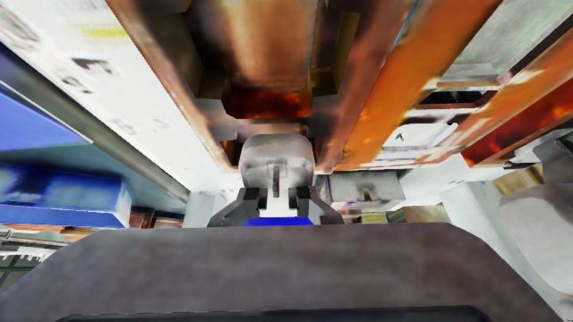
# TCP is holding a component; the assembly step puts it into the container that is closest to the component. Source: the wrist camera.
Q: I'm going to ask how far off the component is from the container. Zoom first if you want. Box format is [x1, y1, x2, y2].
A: [200, 70, 400, 270]
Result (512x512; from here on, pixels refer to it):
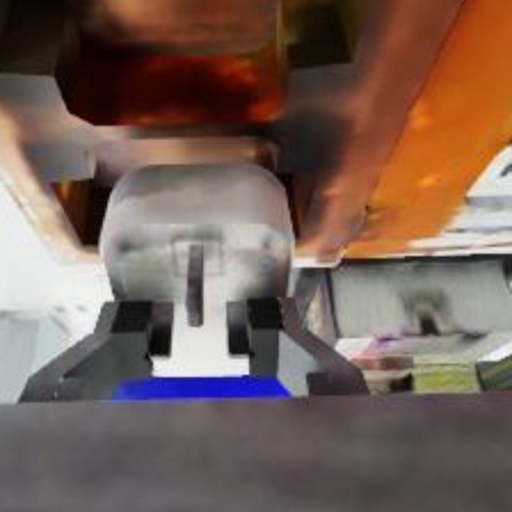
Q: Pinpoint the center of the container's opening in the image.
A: (188, 214)
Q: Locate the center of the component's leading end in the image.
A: (202, 248)
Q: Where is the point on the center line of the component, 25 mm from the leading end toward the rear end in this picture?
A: (201, 302)
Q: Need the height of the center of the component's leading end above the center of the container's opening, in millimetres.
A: 15 mm
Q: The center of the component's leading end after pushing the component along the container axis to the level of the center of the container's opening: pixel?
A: (201, 212)
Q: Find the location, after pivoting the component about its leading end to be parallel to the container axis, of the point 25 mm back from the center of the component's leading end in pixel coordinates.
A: (203, 313)
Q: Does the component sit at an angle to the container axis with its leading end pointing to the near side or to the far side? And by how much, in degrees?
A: Far side, 16.6°
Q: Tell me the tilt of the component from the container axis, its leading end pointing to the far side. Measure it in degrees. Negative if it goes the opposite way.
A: 16.6
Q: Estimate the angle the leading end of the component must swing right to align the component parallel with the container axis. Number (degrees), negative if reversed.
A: -1.8
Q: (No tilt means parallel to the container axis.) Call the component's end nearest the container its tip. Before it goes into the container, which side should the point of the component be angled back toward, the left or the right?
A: It should be angled back toward the left.
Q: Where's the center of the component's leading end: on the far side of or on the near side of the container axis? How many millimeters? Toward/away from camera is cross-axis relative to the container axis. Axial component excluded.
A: Near side, 1 mm
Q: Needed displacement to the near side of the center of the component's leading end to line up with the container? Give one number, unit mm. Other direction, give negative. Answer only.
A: -1
